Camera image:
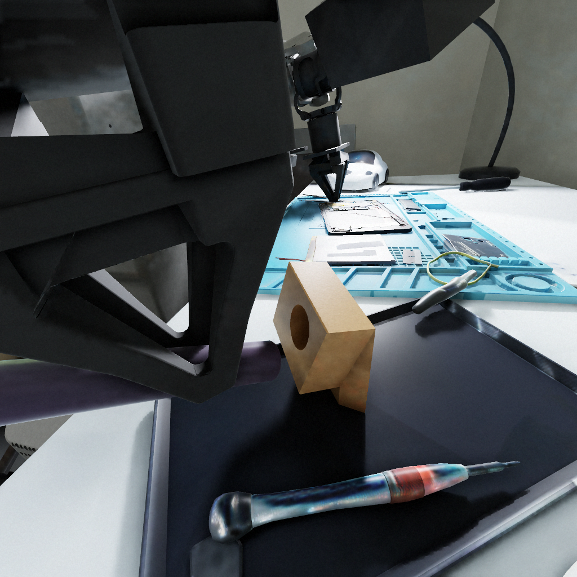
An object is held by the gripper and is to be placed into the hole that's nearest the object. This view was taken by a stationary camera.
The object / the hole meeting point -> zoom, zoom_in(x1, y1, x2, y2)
zoom_in(170, 270, 350, 450)
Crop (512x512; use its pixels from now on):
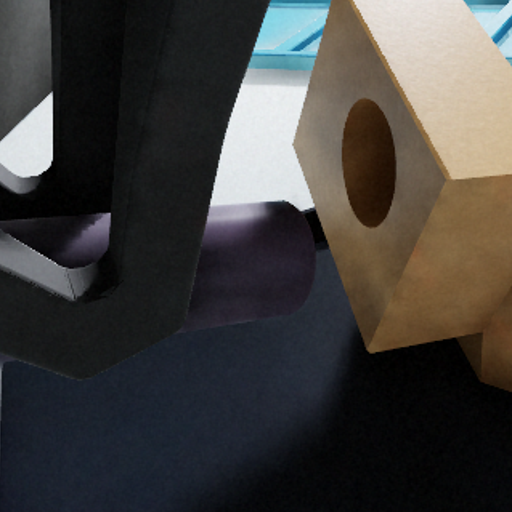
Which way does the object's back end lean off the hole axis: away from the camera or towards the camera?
Towards
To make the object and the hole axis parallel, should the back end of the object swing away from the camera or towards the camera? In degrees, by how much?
Away, 10 degrees
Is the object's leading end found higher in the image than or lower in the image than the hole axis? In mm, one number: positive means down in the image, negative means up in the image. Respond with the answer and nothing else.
+13.0
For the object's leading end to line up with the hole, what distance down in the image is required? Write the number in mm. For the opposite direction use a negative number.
-13.0
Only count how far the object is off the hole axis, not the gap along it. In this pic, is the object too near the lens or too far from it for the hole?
Too far
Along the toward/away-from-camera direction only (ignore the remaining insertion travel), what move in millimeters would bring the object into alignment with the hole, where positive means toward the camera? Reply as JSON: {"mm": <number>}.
{"mm": 4.5}
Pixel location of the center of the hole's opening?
[367, 164]
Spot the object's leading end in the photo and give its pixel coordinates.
[290, 257]
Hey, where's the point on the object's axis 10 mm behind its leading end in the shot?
[230, 265]
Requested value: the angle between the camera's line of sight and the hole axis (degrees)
66 degrees
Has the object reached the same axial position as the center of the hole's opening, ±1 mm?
No
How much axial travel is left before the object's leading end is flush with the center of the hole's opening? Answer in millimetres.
12.7 mm
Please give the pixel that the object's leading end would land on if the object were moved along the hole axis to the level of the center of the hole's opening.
[365, 247]
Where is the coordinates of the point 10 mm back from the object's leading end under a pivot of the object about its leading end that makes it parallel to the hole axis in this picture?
[226, 265]
